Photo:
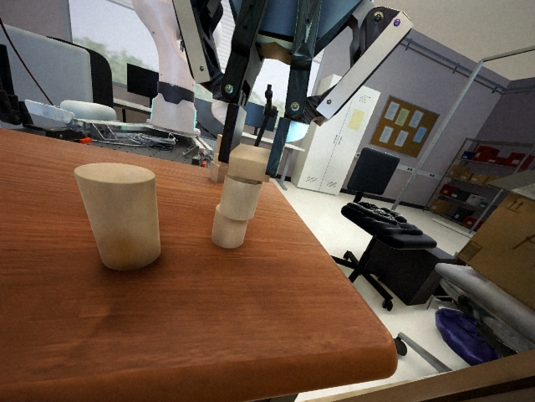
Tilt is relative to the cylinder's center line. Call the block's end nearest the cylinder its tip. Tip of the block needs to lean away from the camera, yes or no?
No
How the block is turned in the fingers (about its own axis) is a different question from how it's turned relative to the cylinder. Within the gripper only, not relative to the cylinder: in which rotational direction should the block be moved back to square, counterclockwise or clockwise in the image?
Clockwise
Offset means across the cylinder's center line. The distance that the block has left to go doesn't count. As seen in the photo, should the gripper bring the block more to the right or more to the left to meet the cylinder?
It should bring it more to the left.
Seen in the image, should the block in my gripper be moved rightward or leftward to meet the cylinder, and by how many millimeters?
Leftward, 2.6 mm
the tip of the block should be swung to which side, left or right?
left
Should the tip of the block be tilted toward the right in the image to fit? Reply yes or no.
no
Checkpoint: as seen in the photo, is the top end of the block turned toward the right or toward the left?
left
